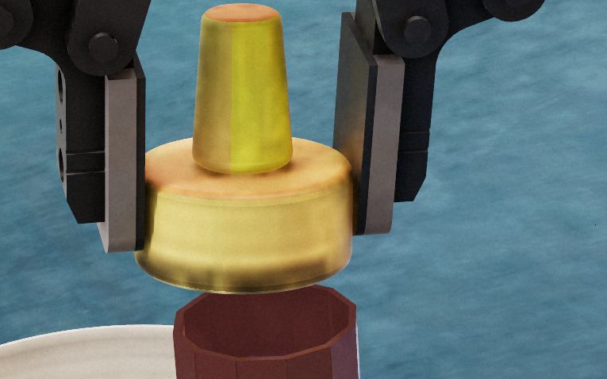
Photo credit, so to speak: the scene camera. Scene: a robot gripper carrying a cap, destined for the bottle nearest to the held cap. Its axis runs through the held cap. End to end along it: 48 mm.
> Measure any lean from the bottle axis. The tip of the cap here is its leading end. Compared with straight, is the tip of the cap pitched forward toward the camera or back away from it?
The tip is pitched forward toward the camera.
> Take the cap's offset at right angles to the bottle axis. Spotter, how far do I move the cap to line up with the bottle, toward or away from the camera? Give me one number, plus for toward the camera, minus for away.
+3 mm
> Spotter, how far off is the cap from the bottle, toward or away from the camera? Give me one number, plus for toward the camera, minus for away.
-3 mm
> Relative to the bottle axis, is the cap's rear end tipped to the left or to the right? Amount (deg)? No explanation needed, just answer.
Right, 4°
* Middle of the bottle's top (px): x=265, y=318
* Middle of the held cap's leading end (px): x=243, y=260
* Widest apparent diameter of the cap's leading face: 217 px
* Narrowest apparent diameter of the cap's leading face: 71 px
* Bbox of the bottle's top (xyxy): [173, 279, 356, 360]
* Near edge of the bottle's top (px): x=268, y=360
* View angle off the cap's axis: 71°
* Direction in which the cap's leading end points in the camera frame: [0.00, 0.95, 0.31]
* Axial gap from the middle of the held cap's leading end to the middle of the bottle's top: 11 mm
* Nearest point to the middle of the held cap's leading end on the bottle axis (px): x=261, y=264
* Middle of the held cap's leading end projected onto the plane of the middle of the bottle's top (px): x=247, y=313
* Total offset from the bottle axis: 4 mm
